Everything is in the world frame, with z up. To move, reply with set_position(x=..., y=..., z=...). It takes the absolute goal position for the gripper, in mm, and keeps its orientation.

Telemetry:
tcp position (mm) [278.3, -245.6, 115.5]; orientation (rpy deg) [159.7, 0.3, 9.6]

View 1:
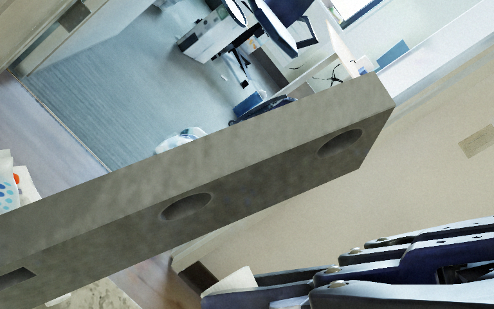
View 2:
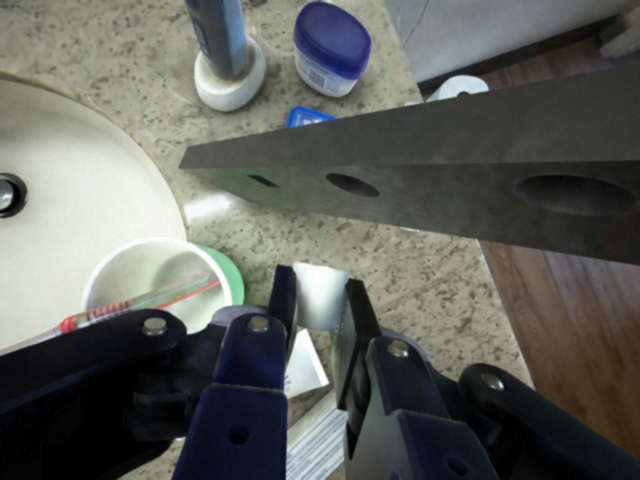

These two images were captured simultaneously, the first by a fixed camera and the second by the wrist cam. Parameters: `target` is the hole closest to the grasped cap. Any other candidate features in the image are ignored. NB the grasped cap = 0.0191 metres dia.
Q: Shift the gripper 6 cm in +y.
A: set_position(x=278.3, y=-185.6, z=115.5)
